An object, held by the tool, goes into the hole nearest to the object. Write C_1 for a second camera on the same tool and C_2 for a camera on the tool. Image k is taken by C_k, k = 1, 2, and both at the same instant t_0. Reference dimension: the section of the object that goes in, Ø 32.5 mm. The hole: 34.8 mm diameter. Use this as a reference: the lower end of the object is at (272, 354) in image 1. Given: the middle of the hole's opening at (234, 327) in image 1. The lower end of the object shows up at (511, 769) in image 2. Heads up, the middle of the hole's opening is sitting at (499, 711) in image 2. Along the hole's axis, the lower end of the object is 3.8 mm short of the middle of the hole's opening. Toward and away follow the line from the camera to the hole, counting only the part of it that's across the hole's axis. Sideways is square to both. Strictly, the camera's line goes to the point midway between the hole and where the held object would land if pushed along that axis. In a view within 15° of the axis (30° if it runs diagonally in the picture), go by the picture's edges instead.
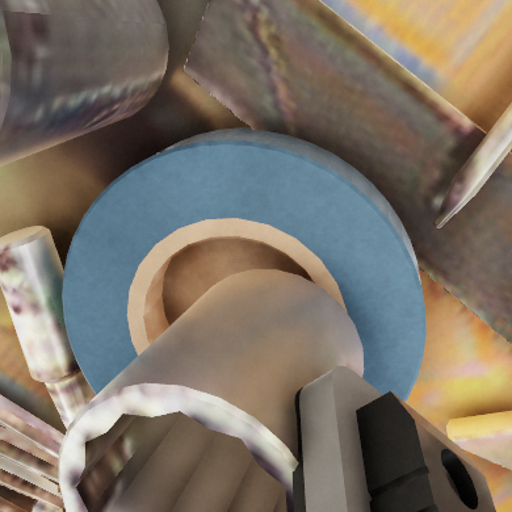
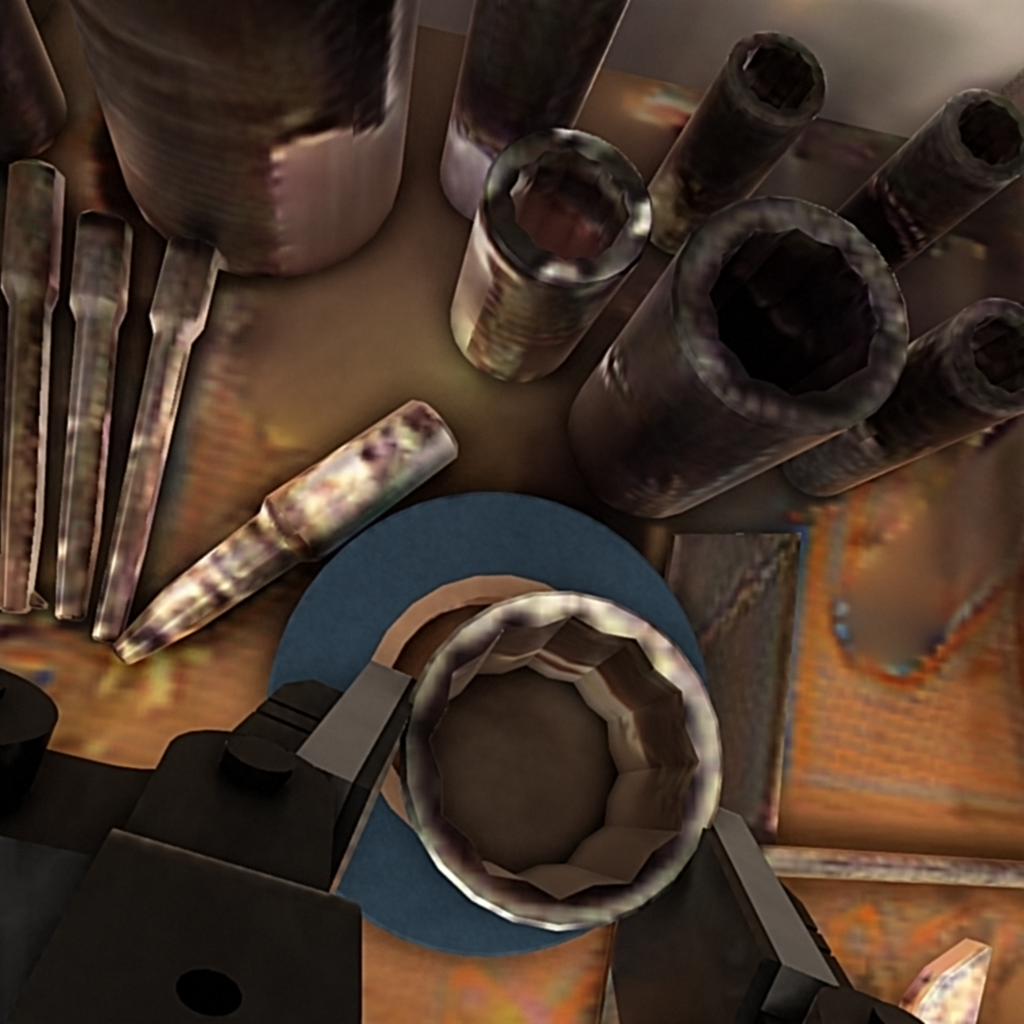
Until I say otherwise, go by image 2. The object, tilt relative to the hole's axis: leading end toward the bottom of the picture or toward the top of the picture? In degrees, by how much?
down, 6 deg
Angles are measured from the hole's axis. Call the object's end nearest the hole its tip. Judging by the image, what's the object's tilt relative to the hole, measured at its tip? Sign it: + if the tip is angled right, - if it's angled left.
3°
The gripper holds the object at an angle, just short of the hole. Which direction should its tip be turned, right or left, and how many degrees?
Left, 3 degrees
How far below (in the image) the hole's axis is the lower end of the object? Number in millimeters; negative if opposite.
8.1
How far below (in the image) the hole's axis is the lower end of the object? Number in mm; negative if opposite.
8.1
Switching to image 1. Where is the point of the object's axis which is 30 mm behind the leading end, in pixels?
(212, 459)
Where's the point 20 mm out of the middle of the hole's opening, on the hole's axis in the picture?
(206, 383)
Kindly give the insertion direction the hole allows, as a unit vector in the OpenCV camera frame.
[0.17, -0.32, 0.93]
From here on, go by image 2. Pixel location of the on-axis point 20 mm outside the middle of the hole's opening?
(528, 710)
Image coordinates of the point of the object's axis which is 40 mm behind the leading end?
(565, 751)
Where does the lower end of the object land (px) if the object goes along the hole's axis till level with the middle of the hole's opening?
(506, 768)
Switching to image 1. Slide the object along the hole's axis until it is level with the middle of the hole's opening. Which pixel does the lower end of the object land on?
(276, 344)
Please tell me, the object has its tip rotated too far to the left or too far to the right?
Too far to the right.
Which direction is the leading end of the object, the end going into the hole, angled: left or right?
right
